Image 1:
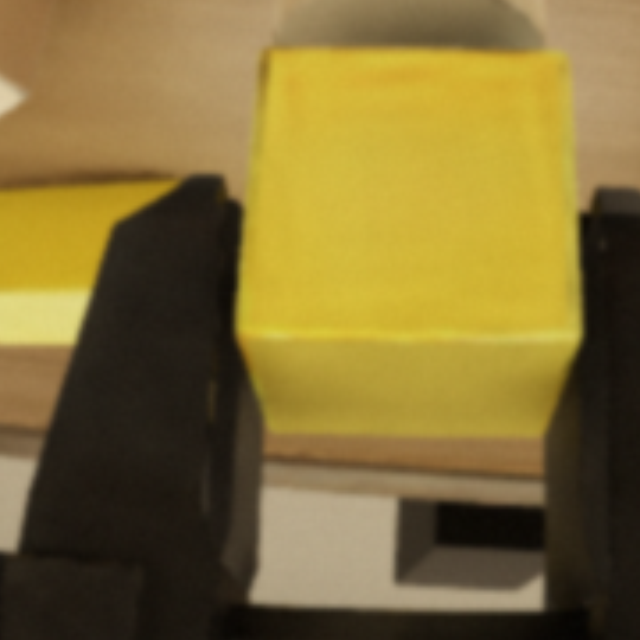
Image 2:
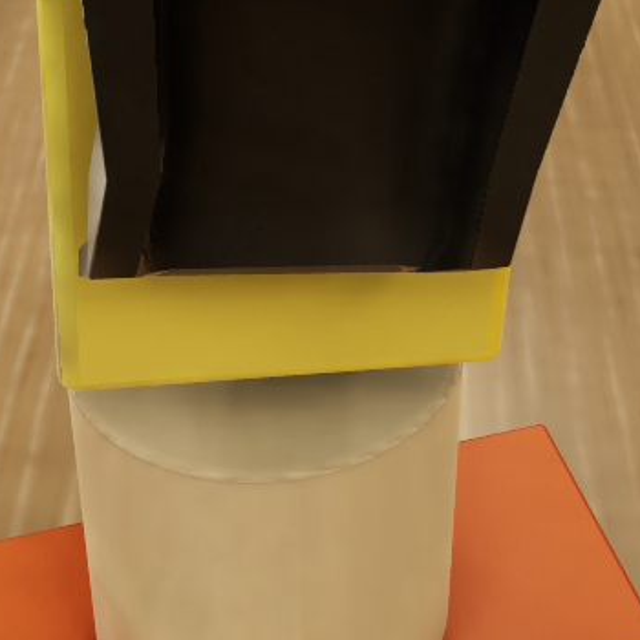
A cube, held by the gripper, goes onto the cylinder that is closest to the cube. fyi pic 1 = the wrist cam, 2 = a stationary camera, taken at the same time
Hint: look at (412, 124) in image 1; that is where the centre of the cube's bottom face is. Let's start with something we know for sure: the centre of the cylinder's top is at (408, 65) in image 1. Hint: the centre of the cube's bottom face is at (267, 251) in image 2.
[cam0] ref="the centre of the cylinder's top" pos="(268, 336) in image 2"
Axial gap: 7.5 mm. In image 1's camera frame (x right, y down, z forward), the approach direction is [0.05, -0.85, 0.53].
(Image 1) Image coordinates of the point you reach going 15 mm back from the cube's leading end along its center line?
(411, 256)

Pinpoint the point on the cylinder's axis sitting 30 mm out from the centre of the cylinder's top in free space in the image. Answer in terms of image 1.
(398, 323)

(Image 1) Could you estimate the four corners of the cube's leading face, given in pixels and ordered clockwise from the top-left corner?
(257, 42), (571, 46), (540, 192), (283, 188)

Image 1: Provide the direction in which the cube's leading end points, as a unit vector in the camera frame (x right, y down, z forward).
[0.03, -0.87, 0.49]

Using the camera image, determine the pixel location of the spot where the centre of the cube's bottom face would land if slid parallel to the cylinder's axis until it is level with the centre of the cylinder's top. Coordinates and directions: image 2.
(269, 330)

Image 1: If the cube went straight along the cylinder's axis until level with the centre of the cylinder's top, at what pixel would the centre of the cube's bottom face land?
(414, 66)

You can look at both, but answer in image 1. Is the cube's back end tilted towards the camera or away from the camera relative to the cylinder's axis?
Away

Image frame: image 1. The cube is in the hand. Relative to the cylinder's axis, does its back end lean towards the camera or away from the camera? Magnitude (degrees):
2° away

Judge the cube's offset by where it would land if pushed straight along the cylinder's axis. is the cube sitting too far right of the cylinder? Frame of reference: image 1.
yes

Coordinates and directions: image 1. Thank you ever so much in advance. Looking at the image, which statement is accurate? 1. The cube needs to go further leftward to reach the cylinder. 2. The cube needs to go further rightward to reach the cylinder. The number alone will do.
1
